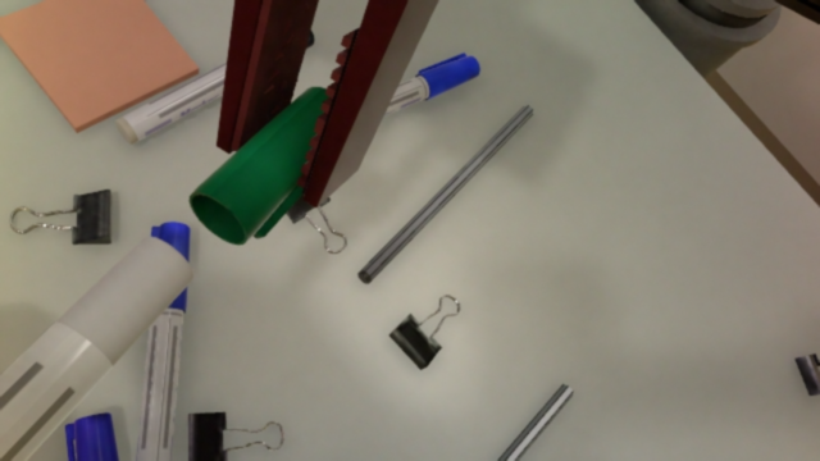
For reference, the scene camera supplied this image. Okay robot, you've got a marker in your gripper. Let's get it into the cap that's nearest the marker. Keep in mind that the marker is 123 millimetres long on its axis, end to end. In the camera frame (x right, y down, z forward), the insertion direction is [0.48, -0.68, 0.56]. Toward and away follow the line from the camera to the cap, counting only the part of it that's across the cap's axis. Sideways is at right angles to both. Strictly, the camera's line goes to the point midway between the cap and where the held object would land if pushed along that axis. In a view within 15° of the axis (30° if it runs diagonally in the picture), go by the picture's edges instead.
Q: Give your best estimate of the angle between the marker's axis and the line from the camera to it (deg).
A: 70
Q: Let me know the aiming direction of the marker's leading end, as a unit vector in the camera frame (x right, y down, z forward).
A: [0.47, -0.67, 0.57]
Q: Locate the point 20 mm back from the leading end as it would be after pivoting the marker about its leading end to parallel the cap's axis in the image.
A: (98, 329)
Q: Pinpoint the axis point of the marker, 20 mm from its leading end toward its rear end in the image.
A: (98, 329)
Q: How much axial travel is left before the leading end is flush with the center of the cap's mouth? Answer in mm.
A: 13 mm
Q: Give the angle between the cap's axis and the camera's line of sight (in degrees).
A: 66
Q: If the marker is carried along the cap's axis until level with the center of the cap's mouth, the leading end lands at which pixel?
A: (210, 216)
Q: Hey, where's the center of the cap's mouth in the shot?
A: (218, 219)
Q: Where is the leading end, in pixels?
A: (169, 257)
